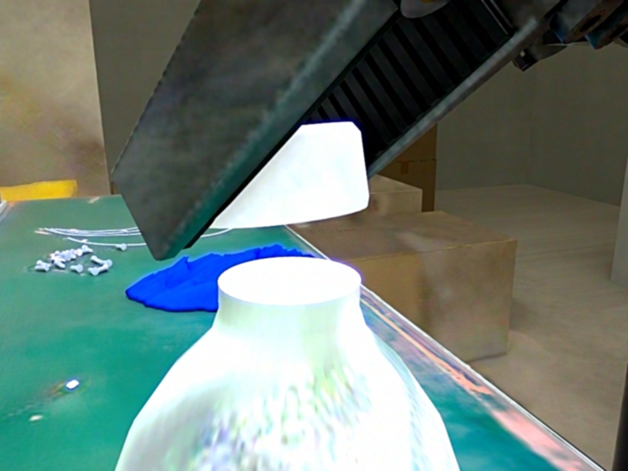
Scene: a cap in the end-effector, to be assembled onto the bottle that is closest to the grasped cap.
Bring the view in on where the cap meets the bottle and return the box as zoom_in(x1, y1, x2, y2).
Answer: zoom_in(140, 110, 460, 430)
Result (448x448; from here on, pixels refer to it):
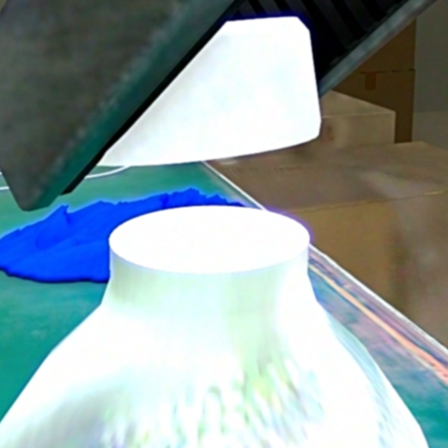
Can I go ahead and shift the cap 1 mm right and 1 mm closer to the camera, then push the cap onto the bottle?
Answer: Not yet. Tilt the cap's back end 5.7° right and 6.6° closer to the camera, pivoting on its bottom. Then make that move, and push it straight on.
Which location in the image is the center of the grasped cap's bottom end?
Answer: (200, 145)
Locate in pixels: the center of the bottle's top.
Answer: (209, 235)
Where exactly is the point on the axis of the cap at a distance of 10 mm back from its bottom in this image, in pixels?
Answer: (193, 78)
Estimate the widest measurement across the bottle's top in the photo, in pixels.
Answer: 199
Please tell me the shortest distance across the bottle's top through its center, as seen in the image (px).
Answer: 66
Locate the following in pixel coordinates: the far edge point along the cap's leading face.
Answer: (202, 133)
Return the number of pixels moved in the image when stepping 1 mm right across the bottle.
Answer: 6.6
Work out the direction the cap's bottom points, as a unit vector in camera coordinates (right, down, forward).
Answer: [0.11, 0.98, 0.15]
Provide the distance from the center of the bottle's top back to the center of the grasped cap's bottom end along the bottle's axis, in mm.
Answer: 14
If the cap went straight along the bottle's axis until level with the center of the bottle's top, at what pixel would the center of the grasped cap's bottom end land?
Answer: (202, 233)
